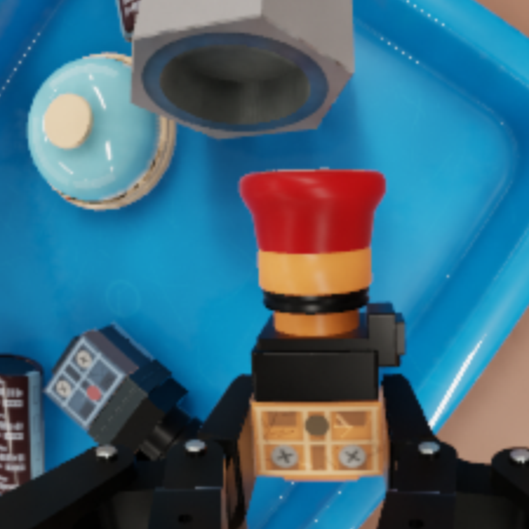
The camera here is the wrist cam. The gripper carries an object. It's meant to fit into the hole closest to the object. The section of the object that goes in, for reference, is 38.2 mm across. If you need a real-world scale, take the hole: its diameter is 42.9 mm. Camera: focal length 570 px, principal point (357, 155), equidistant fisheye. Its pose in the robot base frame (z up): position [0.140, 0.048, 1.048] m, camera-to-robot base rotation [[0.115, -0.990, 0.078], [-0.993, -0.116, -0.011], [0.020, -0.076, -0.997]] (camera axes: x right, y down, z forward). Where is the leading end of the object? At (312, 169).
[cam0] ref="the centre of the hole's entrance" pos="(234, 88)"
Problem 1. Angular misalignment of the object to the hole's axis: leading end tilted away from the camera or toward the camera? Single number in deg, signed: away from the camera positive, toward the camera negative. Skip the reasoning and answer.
-22
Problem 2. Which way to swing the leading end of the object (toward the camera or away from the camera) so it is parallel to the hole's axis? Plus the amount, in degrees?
22° away
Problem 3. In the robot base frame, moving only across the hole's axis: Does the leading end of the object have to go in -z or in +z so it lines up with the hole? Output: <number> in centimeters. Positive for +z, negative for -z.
+0.05
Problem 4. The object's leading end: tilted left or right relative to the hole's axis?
left
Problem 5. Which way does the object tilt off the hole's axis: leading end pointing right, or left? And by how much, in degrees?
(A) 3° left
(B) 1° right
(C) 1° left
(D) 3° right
A
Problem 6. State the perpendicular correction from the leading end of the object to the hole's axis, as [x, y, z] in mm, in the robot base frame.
[-2.9, 21.9, 0.5]
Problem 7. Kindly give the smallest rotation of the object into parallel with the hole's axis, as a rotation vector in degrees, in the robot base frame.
[-3, 22, 0]
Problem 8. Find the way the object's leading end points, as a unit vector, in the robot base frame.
[0.99, 0.14, 0.03]
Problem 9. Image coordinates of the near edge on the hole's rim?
(231, 44)
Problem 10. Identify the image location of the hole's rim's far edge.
(237, 124)
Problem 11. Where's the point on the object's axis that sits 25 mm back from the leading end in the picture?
(314, 265)
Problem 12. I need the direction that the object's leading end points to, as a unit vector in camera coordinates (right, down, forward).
[-0.02, -1.00, 0.05]
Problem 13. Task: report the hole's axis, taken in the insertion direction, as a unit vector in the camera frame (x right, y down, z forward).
[-0.03, -0.91, 0.42]
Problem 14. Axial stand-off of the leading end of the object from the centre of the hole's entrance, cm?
2.50 cm
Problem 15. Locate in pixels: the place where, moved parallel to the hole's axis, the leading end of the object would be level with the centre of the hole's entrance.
(312, 87)
